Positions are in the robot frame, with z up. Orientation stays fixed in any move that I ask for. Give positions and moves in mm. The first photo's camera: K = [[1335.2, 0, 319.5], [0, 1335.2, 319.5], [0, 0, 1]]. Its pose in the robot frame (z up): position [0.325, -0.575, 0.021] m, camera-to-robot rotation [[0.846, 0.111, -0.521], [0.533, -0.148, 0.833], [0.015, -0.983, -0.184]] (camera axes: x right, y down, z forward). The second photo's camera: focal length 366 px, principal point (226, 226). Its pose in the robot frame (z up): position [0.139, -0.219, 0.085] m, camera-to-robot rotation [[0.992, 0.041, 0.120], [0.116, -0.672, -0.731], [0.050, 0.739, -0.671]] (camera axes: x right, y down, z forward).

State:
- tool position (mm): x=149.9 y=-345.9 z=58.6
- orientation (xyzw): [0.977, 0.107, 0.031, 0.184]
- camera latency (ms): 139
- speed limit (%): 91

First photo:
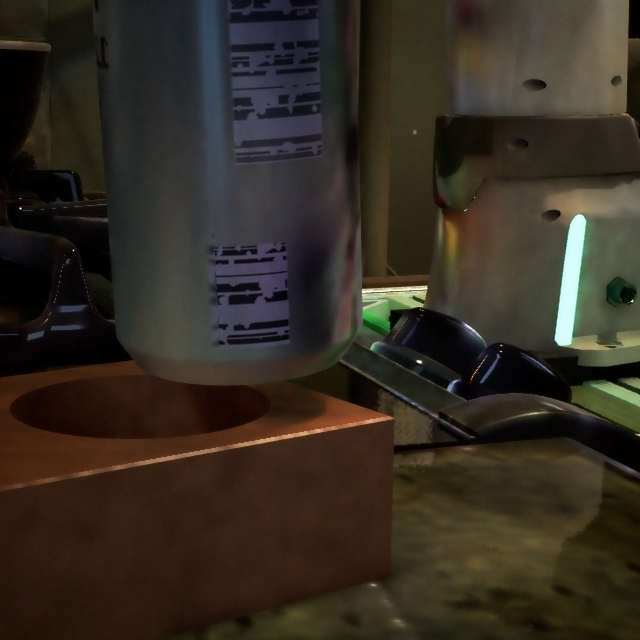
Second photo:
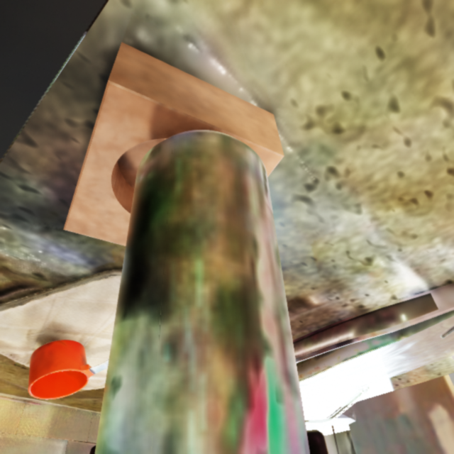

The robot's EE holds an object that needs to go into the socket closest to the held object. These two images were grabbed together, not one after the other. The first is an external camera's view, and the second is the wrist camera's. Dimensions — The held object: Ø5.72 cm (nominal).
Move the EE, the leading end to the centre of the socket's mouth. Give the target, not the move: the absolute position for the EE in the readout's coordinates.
x=135.7 y=-365.0 z=48.5
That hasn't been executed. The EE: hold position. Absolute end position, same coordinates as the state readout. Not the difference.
x=149.9 y=-345.9 z=58.6
